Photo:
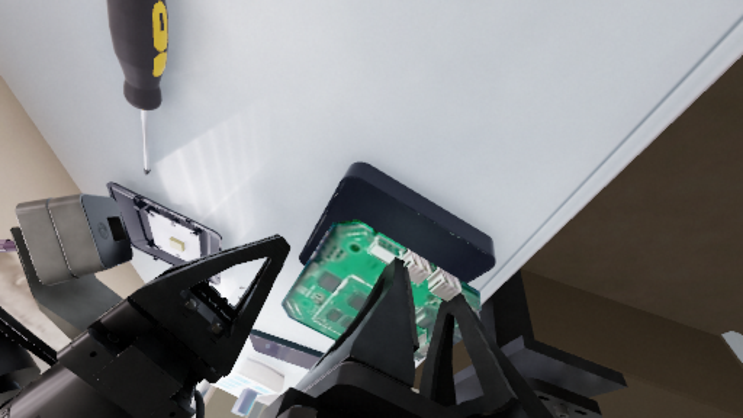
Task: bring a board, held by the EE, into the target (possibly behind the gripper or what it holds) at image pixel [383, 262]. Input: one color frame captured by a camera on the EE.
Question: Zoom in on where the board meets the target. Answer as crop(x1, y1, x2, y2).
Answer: crop(230, 50, 560, 380)
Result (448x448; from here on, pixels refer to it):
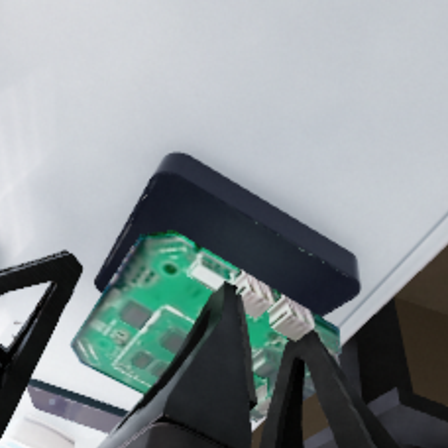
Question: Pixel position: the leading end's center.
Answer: [195, 346]
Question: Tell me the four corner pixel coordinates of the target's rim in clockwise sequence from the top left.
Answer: [160, 166], [367, 287], [240, 365], [92, 287]
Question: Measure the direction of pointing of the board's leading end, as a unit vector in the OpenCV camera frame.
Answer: [0.15, -0.50, 0.85]
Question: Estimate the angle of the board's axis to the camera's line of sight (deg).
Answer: 50.7
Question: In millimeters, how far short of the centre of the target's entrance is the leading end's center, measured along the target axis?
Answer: 30.3 mm
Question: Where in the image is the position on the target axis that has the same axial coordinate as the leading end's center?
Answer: [195, 337]
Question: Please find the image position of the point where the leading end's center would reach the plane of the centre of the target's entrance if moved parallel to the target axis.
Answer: [208, 296]
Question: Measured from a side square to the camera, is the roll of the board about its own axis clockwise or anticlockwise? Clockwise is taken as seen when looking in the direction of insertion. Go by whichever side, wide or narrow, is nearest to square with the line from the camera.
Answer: Clockwise
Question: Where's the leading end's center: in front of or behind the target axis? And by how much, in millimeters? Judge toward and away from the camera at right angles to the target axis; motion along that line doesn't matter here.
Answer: 7.4 mm behind
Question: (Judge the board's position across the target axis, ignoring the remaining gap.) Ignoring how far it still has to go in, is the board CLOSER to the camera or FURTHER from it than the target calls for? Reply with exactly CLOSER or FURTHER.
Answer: FURTHER
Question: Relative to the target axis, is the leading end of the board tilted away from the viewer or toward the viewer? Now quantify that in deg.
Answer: 10.6 deg away
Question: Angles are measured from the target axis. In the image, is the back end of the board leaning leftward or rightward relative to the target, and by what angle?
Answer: Rightward, 4.1°
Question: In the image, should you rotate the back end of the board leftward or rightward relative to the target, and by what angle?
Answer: Leftward, 4.1°
